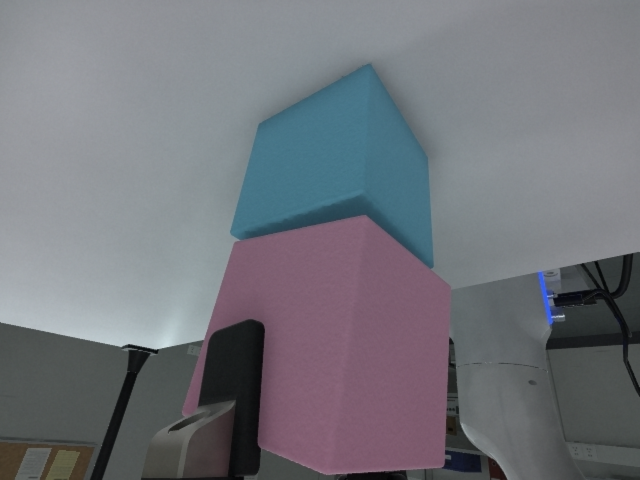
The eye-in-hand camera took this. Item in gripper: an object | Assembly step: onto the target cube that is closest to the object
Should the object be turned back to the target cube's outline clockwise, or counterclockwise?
clockwise

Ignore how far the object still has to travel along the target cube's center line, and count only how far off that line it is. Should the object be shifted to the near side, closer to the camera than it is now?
No

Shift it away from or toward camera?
Away

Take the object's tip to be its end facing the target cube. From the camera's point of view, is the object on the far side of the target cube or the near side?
The near side

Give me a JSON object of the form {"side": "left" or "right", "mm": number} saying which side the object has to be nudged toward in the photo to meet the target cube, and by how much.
{"side": "left", "mm": 3.7}

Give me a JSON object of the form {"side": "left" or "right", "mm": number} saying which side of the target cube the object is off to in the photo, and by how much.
{"side": "right", "mm": 3.7}

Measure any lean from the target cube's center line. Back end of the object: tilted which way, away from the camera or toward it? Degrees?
Away from the camera, 5°

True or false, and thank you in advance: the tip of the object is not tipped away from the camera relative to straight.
True

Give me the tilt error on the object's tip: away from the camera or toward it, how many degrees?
Toward the camera, 5°

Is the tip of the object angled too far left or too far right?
Too far right

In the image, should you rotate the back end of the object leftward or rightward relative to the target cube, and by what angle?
Rightward, 5°

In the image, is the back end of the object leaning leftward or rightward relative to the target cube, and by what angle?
Leftward, 5°
